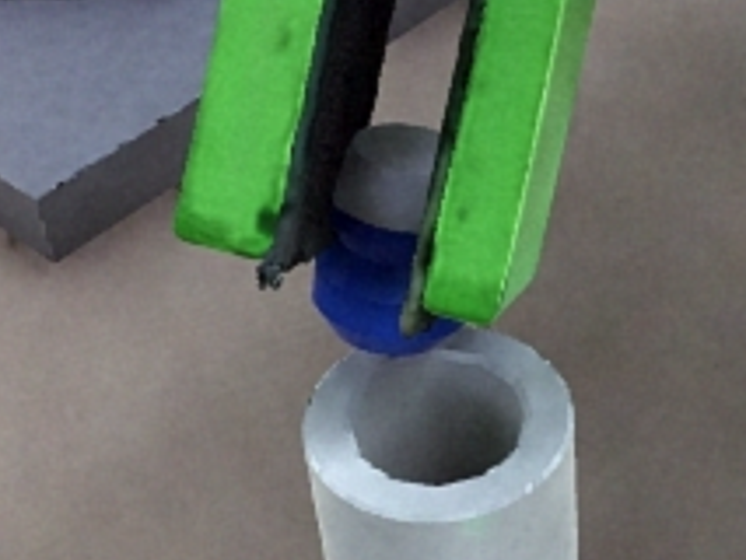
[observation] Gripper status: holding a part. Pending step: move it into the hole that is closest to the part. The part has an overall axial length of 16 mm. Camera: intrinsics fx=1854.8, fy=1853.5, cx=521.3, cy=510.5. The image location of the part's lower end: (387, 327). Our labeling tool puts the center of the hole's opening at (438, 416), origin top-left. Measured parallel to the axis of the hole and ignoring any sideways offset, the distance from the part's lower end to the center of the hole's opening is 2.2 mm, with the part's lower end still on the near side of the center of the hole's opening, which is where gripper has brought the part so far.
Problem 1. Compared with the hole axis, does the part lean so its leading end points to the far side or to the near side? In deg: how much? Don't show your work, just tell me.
14 deg to the near side
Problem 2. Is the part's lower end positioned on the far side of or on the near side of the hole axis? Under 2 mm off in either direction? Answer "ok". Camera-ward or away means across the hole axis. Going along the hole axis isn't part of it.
Far side
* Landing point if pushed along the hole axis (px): (389, 346)
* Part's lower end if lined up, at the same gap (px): (436, 396)
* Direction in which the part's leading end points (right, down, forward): [-0.16, 0.81, 0.56]
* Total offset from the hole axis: 9.3 mm
